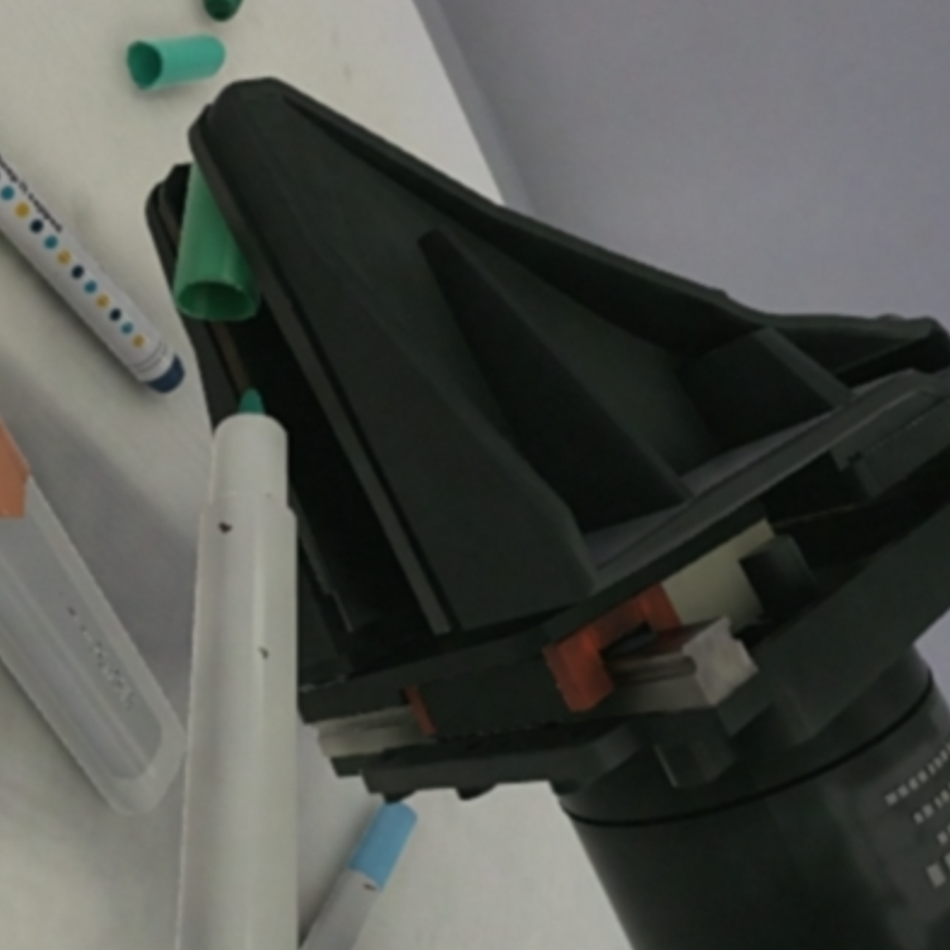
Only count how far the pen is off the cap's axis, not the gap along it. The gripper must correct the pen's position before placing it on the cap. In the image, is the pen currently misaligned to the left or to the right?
To the right
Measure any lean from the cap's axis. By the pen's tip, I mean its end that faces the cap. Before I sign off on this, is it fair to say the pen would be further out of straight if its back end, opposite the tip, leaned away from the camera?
No
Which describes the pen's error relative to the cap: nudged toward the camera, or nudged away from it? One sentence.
It's nudged away from the camera.
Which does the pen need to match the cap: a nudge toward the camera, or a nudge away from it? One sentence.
It needs a nudge toward the camera.
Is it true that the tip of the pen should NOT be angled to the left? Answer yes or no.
yes
